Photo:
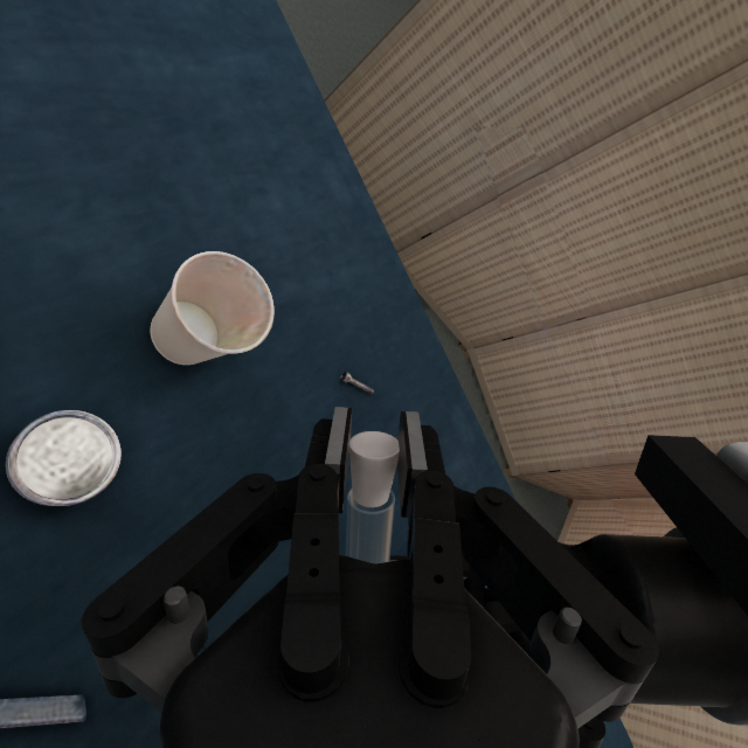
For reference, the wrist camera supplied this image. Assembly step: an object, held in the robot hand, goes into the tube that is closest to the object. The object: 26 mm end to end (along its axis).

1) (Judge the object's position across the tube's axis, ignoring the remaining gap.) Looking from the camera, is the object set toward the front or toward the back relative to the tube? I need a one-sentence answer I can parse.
It is set toward the front.
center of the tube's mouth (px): (371, 496)
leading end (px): (370, 496)
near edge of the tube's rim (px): (370, 510)
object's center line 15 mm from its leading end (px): (373, 467)
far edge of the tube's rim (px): (372, 482)
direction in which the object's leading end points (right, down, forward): [-0.07, 0.91, 0.41]
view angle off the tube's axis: 51 degrees
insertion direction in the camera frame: [-0.05, 0.90, 0.42]
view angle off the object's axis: 52 degrees
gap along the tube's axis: 5.2 mm
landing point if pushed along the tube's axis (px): (370, 506)
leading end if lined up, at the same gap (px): (371, 486)
